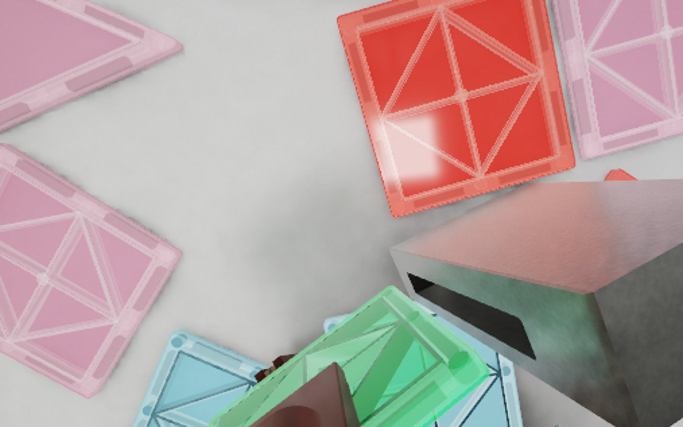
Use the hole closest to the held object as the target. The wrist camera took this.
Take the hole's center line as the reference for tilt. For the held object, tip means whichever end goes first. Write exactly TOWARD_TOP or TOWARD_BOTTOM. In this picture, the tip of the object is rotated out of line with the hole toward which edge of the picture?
TOWARD_TOP
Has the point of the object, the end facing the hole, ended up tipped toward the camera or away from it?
Toward the camera
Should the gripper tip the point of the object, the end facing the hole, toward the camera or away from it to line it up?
Away from it
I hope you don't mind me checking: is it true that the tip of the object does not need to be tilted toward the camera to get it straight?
Yes
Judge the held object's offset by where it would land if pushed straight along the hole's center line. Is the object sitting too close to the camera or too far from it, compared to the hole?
Too far
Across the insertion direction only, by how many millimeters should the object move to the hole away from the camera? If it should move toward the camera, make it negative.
-6 mm
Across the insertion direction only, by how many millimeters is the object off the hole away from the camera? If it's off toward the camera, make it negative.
+6 mm
